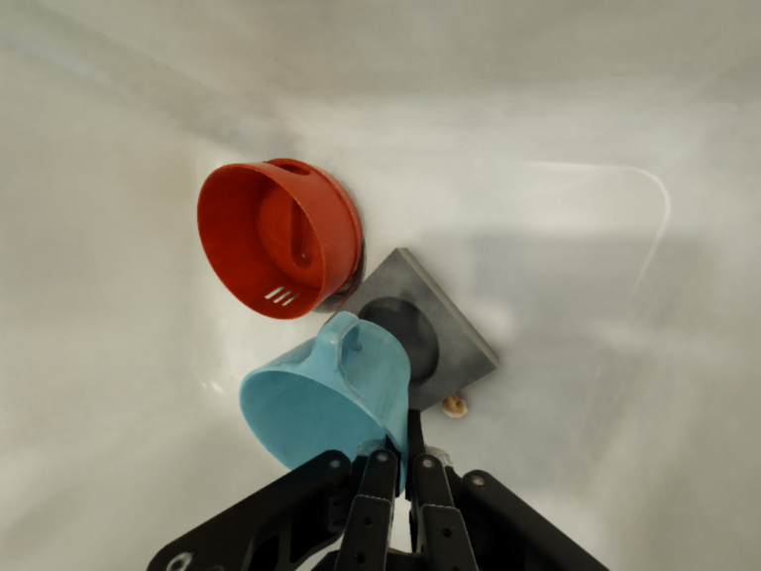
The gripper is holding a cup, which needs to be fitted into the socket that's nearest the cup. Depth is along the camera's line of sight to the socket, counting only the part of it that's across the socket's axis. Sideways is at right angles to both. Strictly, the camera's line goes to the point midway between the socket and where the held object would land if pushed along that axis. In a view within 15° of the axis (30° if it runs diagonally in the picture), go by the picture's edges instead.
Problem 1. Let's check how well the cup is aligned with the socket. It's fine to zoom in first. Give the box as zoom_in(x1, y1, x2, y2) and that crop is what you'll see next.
zoom_in(270, 260, 520, 510)
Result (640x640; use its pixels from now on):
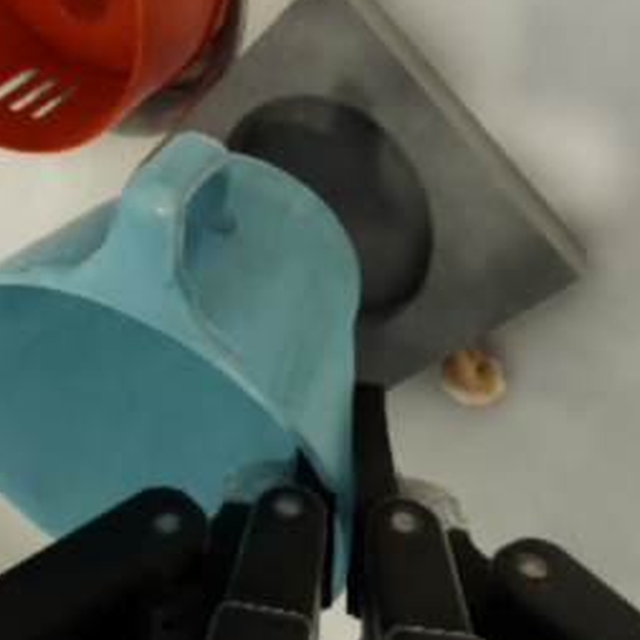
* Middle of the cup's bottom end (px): (245, 248)
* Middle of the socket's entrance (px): (312, 216)
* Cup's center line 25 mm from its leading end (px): (205, 315)
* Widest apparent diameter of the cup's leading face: 237 px
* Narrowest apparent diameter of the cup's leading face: 162 px
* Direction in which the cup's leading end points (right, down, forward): [0.35, -0.44, 0.83]
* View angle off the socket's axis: 33.8°
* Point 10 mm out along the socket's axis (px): (296, 227)
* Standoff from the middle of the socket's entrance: 20.1 mm
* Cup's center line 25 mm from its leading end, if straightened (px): (190, 285)
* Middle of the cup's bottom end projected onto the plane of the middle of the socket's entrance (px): (280, 224)
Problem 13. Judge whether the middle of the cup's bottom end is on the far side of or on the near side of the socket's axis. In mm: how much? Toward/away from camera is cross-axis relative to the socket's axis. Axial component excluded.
11.6 mm to the far side
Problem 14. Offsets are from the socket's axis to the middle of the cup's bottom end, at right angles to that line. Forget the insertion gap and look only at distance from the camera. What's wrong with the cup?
Too far from the camera.
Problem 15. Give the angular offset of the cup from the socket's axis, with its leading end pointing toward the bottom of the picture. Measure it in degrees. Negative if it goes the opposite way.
-19.0
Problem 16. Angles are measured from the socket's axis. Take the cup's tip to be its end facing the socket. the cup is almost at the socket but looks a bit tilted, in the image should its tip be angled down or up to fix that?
its tip should be angled down.
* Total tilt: 19.9°
